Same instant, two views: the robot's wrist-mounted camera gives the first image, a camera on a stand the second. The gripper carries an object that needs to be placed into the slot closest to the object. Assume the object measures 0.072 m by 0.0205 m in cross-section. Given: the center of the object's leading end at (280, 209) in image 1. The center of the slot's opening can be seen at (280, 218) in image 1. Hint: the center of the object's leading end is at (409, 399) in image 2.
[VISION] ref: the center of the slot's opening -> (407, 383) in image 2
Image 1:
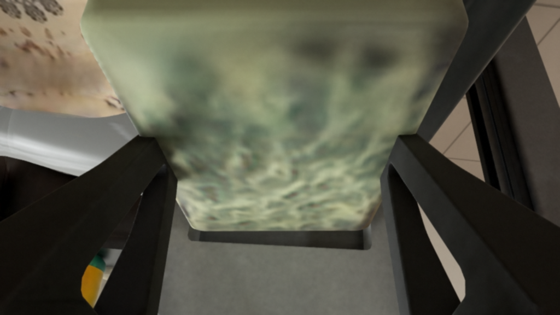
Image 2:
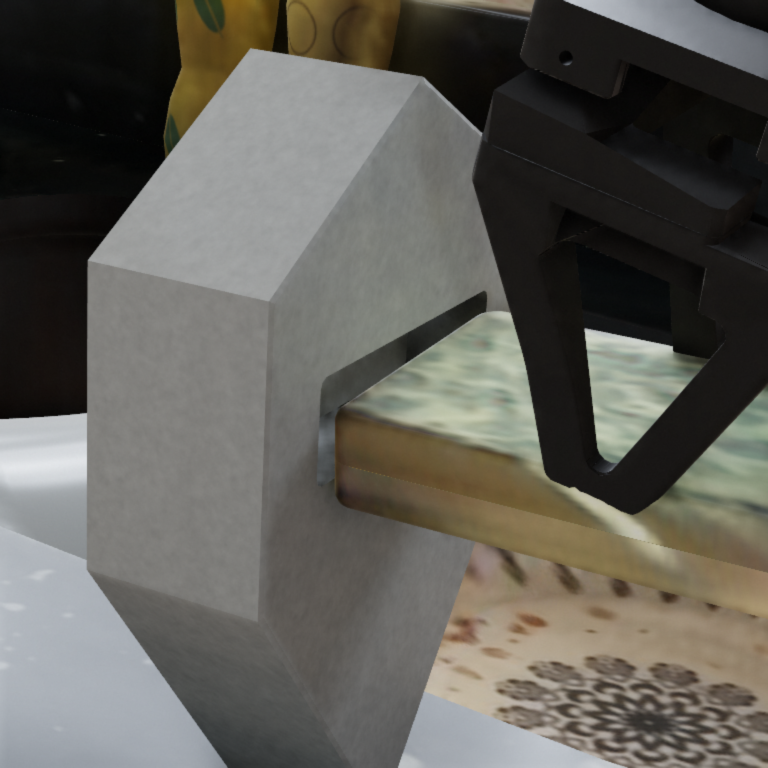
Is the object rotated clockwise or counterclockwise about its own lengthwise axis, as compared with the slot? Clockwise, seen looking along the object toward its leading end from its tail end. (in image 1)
counterclockwise
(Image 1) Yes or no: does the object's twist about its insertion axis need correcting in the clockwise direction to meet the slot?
Yes
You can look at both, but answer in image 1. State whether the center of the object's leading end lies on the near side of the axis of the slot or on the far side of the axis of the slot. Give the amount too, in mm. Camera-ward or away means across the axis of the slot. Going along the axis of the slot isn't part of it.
far side, 3.6 mm
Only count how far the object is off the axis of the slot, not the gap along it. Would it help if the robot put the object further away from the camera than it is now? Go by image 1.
No
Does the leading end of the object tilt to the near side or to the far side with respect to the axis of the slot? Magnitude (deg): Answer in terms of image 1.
far side, 1 degree
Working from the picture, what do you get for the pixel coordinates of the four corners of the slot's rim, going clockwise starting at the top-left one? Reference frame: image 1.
(196, 188), (369, 196), (372, 250), (186, 240)
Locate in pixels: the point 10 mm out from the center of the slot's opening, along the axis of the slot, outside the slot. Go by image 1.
(279, 208)
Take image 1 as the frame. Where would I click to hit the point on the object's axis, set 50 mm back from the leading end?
(278, 147)
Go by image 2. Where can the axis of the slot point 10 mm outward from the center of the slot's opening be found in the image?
(448, 392)
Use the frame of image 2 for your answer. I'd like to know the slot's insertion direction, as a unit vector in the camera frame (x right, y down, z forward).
[-0.88, -0.21, 0.44]
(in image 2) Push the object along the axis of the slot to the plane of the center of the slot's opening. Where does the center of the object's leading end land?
(406, 398)
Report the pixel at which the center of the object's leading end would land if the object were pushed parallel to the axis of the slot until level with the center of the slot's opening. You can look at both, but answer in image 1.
(280, 210)
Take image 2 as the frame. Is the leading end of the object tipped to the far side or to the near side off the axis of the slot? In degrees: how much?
far side, 1 degree
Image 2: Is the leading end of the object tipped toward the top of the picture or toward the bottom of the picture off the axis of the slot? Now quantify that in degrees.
0 degrees
